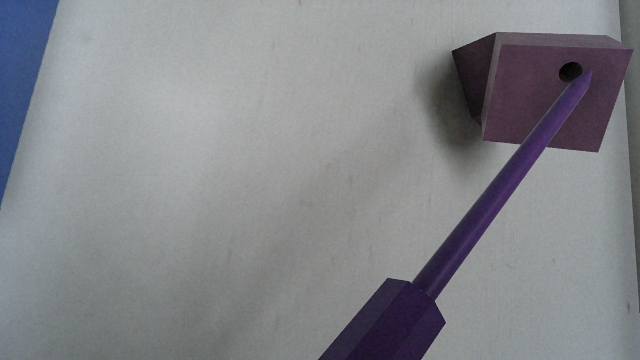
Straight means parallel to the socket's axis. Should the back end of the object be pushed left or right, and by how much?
Right, 23°
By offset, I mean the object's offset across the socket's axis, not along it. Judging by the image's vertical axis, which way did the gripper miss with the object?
Up
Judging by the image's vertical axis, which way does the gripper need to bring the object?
Down
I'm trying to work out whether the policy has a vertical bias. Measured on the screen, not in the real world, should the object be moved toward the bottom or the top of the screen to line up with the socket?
Bottom
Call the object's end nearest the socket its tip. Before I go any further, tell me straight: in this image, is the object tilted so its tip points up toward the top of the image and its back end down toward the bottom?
Yes
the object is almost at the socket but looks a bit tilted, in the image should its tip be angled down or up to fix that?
its tip should be angled down.
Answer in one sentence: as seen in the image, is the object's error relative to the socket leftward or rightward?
Its error is rightward.
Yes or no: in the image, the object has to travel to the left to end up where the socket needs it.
Yes
